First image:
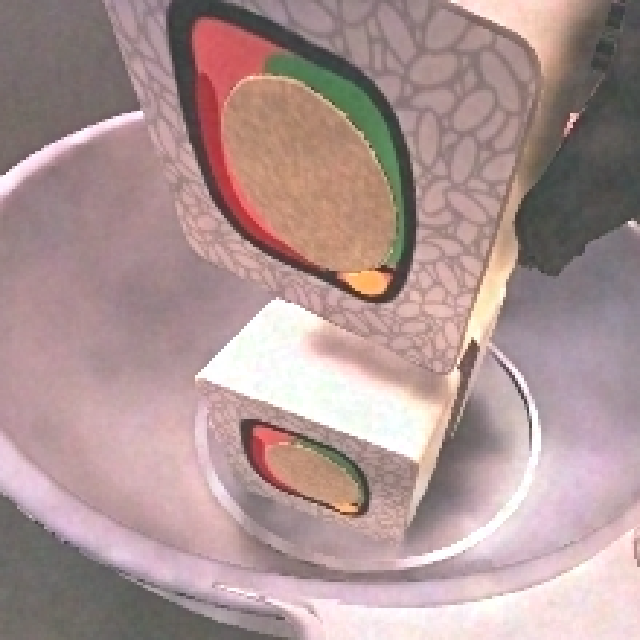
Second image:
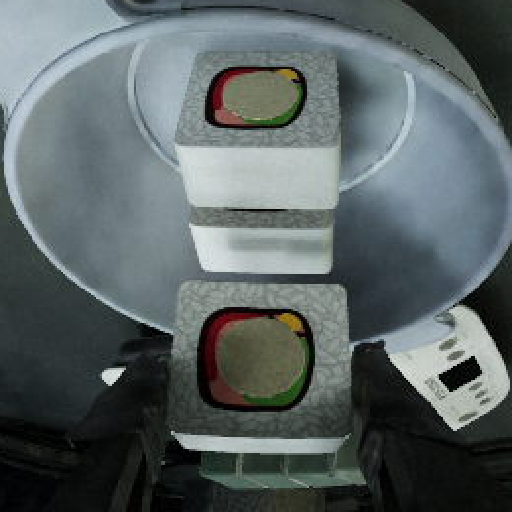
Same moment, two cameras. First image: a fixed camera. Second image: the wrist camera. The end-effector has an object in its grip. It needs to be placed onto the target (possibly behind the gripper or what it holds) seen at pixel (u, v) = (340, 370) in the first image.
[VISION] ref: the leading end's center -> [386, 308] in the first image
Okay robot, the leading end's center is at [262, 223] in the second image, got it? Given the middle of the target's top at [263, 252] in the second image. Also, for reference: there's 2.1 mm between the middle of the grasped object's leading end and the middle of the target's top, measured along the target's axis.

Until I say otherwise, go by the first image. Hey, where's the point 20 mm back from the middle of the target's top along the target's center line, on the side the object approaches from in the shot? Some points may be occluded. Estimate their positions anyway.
[337, 268]
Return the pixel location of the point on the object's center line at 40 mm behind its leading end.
[409, 57]
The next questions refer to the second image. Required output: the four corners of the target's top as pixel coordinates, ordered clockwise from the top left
[190, 226], [331, 229], [330, 274], [203, 271]
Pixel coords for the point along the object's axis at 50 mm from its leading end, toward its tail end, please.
[256, 425]
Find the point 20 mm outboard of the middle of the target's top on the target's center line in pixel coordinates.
[256, 317]
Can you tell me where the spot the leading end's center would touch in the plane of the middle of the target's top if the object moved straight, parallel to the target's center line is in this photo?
[263, 217]
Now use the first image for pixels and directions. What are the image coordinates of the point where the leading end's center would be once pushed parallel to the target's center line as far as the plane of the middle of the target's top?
[385, 317]
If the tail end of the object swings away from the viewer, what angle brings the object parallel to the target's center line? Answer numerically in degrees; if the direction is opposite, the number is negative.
6.2
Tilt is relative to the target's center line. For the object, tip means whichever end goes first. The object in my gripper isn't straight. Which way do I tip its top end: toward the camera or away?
Away from the camera.
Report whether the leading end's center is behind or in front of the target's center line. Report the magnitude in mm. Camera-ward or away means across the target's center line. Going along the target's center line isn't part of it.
behind, 13.9 mm
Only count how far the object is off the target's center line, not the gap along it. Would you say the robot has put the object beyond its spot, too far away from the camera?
Yes
